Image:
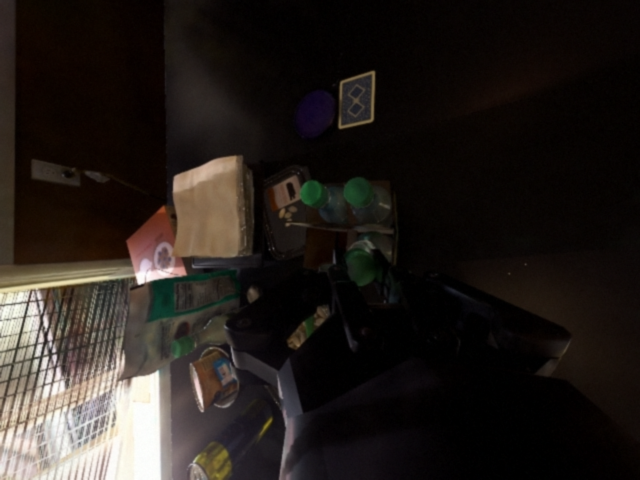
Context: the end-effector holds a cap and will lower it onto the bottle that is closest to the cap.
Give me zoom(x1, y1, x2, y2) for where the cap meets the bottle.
zoom(320, 210, 420, 310)
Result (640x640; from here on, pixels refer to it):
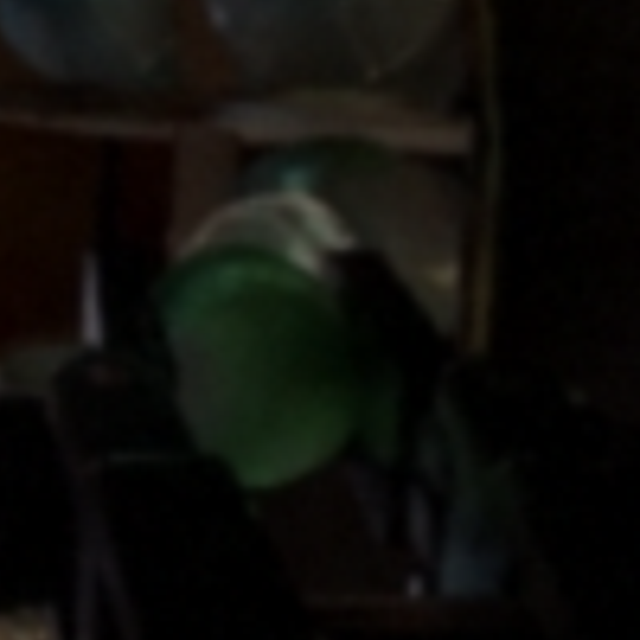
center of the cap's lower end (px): (232, 333)
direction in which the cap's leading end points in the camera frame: [0.01, -0.25, 0.97]
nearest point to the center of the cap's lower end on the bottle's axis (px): (214, 282)
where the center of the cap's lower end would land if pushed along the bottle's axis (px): (262, 324)
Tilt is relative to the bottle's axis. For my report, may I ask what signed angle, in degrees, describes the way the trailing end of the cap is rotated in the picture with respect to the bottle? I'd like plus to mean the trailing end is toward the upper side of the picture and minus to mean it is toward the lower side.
-16°
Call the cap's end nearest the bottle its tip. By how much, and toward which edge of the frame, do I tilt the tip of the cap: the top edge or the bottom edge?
16° toward the bottom edge
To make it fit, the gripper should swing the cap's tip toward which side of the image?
Right
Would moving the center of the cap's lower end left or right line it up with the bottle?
left
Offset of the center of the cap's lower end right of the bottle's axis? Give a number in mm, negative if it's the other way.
2
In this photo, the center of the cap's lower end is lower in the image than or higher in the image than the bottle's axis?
lower
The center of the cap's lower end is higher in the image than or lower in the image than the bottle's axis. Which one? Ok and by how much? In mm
7 mm lower
